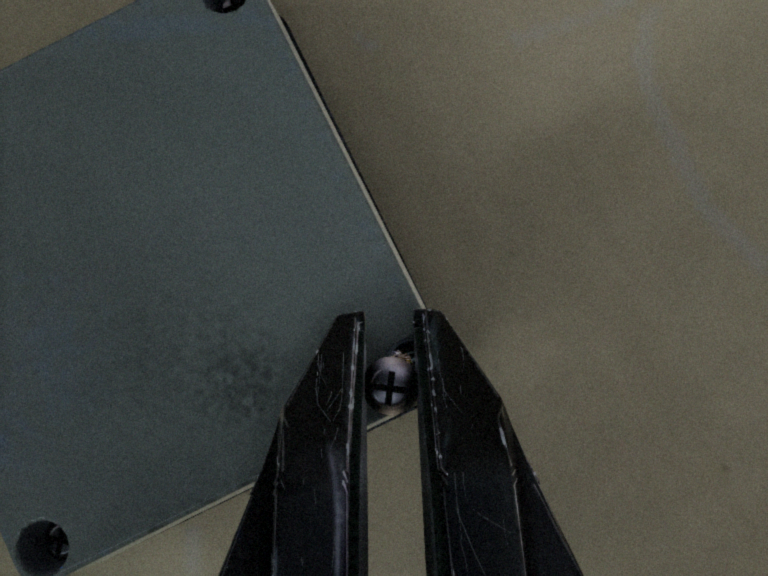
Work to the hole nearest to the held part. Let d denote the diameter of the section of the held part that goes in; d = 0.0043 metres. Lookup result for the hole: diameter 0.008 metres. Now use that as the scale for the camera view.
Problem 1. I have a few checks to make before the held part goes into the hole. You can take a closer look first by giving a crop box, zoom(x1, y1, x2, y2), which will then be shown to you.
zoom(310, 320, 450, 460)
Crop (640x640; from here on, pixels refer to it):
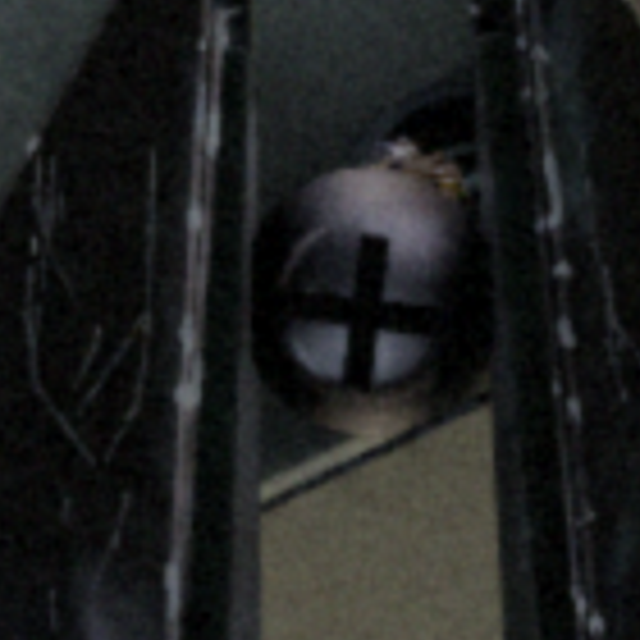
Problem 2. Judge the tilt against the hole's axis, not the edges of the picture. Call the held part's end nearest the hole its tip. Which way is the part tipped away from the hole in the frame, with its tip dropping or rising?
rising
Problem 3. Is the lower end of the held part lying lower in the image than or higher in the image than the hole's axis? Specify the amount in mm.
higher, 0.2 mm
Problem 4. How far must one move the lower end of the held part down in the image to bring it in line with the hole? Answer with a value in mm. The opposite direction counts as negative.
0.2
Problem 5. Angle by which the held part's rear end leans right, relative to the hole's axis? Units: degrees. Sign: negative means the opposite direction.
1
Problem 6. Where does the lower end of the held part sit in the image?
(406,199)
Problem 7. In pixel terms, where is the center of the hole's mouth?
(460,205)
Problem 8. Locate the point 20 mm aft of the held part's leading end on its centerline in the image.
(373,290)
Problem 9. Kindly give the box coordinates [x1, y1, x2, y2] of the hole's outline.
[337, 81, 585, 329]
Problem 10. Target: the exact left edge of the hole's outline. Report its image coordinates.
(337,205)
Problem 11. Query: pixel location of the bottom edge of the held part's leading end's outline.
(407,263)
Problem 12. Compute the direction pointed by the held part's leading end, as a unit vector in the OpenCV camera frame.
[0.06, -0.04, 1.00]
